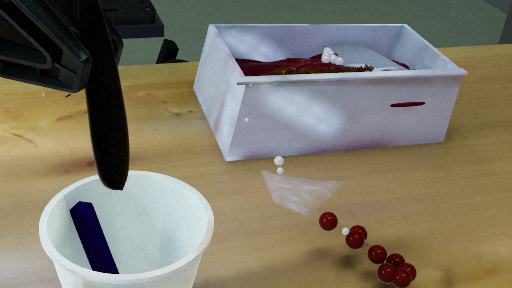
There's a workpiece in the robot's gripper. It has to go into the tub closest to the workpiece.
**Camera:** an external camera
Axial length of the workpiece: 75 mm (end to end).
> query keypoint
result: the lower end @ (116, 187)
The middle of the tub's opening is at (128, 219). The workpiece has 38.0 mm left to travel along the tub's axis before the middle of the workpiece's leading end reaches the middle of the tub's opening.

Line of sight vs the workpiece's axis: 52°

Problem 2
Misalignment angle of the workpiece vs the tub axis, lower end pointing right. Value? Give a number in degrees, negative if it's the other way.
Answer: +5

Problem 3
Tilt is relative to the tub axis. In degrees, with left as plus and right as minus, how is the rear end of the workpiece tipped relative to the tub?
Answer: +5°
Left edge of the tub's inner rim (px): (46, 222)
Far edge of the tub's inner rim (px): (127, 174)
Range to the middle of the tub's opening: 27.8 cm
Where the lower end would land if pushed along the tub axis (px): (118, 265)

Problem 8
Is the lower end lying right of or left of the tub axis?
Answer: Left

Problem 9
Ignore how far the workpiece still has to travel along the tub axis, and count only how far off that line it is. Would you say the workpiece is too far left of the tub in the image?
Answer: Yes

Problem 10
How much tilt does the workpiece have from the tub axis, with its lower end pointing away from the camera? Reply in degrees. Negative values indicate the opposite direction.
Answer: +2

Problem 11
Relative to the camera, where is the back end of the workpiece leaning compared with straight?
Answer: Toward the camera
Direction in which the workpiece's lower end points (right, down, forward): [-0.02, 0.82, 0.57]

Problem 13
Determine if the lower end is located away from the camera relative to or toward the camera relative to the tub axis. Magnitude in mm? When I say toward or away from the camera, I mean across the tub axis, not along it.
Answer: Toward, 28.8 mm

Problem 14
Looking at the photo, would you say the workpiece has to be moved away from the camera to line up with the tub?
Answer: Yes
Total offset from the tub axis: 29.2 mm
